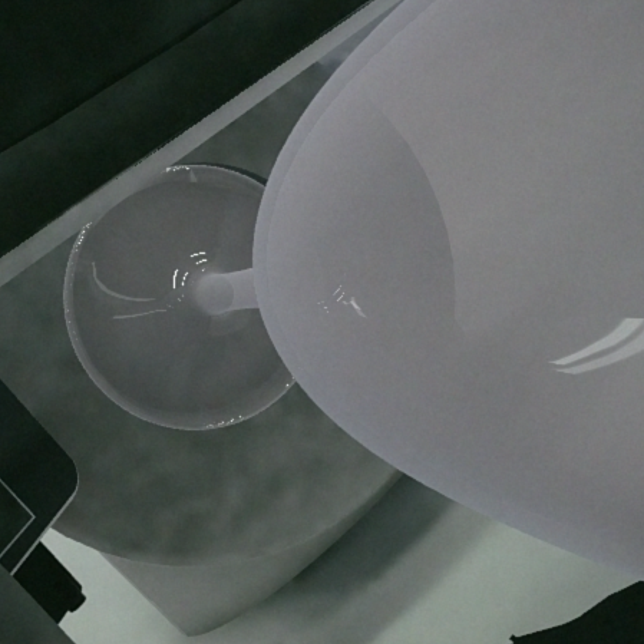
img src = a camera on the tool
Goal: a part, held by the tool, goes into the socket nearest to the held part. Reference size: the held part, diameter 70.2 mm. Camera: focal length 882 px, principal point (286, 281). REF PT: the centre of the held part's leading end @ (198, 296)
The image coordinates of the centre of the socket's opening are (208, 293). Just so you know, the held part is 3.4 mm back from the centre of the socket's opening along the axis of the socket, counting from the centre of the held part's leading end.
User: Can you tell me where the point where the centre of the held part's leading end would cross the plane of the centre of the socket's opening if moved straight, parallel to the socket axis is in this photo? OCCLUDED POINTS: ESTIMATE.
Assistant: (196, 297)
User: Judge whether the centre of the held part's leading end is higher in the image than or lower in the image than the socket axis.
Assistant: lower
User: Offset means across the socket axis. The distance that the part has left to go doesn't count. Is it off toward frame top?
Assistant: No
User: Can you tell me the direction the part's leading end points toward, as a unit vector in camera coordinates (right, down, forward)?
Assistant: [-0.32, 0.05, 0.95]
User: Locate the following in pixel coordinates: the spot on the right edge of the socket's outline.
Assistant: (334, 294)
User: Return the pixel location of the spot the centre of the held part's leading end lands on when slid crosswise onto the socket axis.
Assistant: (210, 293)
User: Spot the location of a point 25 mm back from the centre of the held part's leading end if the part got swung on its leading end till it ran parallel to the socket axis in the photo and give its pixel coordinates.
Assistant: (214, 294)
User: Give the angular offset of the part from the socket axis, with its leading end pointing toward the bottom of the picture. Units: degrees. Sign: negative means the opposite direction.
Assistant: 1
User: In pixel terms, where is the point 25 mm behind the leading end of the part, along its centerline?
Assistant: (221, 293)
